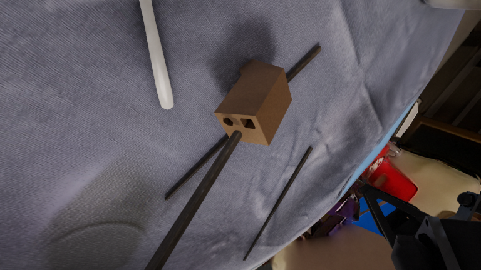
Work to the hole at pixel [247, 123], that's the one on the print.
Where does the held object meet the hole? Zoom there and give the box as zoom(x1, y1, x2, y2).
zoom(200, 70, 300, 170)
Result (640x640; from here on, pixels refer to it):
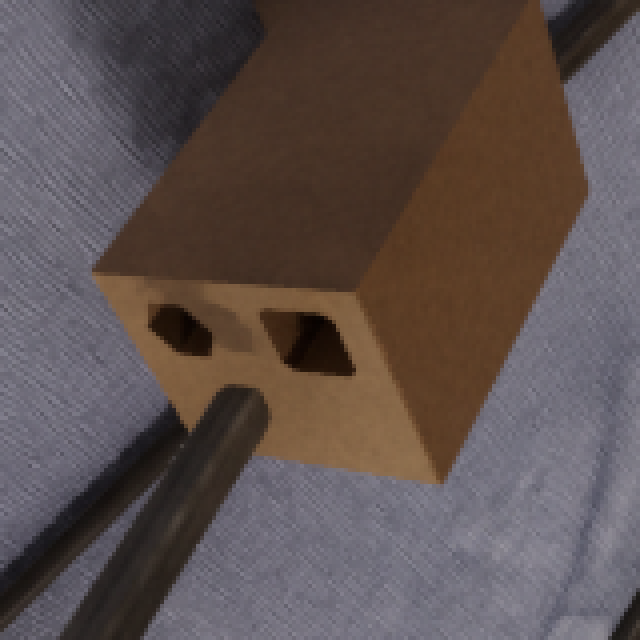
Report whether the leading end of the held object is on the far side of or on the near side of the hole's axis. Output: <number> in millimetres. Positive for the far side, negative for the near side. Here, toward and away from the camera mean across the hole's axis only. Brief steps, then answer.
Leading end at (250, 397), hole at (307, 343)
Gap along the axis ≈ 6.4 mm
Pushed straight in, it lands at (274, 359)
Its miss has a component of 30.9 px to the far side
Scale that way ≈ 4.43 px/mm
Offset = 30.9 / 4.43 = 7.0 mm
Answer: 7.0
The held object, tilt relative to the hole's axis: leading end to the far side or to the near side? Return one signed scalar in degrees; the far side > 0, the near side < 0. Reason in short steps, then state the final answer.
If it were straight, the held object would be seen about 60° from end-on
It's seen about 53° from end-on
Its back end leans 60 - 53 = 7° to the near side, so its leading end points to the far side
Answer: 7
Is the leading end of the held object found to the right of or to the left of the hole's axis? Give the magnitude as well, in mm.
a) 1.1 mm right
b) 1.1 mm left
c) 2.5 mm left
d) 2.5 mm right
c
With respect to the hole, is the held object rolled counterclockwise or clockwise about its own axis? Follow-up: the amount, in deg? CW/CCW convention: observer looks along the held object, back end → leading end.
Hard to tell from this view: somewhere between 19 deg clockwise and 15 deg counterclockwise. I'd look again from closer, or from another side.
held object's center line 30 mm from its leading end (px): (132, 586)
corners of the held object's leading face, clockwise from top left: (223, 378), (263, 382), (277, 415), (238, 411)
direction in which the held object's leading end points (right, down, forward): [0.42, -0.69, 0.59]
